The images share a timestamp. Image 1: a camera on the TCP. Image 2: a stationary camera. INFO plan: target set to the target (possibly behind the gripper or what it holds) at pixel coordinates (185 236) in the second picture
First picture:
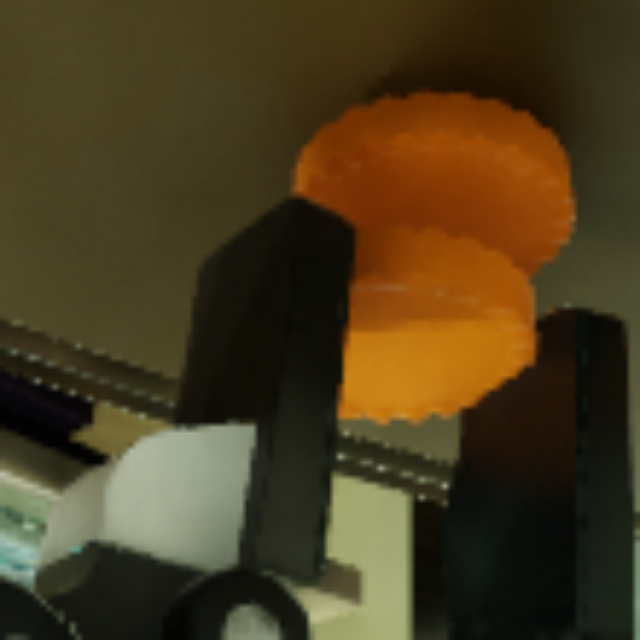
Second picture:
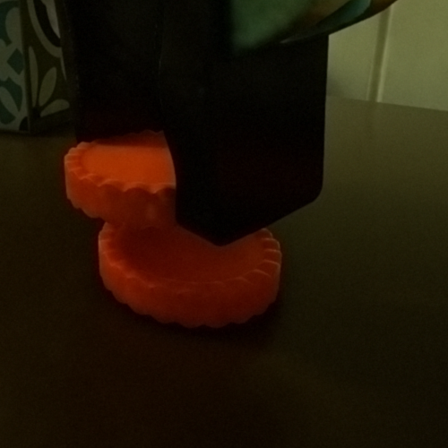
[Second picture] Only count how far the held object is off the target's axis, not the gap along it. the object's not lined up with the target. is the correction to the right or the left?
to the right

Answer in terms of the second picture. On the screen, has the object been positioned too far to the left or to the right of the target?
It has been positioned too far to the left.

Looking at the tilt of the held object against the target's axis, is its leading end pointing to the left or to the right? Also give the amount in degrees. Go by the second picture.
Right, 1°
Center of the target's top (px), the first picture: [433, 227]
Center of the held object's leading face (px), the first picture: [387, 304]
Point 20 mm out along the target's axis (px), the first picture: [439, 380]
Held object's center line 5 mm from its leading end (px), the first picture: [387, 343]
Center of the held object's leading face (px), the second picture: [155, 187]
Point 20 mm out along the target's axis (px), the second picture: [188, 130]
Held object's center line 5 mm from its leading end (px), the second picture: [154, 161]
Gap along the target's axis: 9.3 mm
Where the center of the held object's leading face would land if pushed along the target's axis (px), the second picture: [154, 234]
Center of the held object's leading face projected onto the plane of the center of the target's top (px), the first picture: [387, 236]
